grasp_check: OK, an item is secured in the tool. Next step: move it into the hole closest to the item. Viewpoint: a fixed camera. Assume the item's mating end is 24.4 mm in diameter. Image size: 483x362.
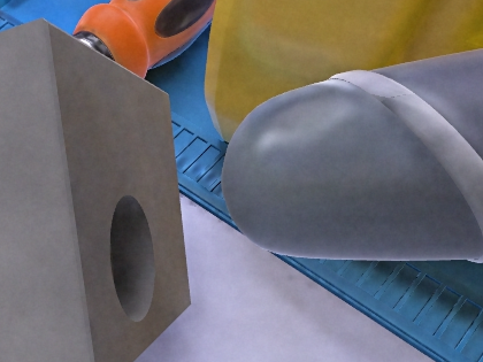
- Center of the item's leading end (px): [226, 182]
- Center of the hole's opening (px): [134, 258]
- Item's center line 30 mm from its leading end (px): [455, 160]
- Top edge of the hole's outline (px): [128, 194]
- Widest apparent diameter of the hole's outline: 127 px
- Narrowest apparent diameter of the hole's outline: 44 px
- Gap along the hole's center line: 21.4 mm
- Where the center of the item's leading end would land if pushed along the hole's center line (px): [107, 199]
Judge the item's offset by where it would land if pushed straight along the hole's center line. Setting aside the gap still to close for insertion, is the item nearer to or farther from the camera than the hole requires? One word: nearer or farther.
nearer
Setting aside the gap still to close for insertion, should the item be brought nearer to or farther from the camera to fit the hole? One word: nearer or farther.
farther
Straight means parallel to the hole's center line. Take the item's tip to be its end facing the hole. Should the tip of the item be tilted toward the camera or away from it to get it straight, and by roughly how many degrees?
Toward the camera, 8.3°
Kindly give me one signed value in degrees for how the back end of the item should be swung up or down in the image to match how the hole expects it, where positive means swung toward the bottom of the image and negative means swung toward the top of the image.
-3.1°
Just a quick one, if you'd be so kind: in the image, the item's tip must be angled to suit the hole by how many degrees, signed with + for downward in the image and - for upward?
+3.1°
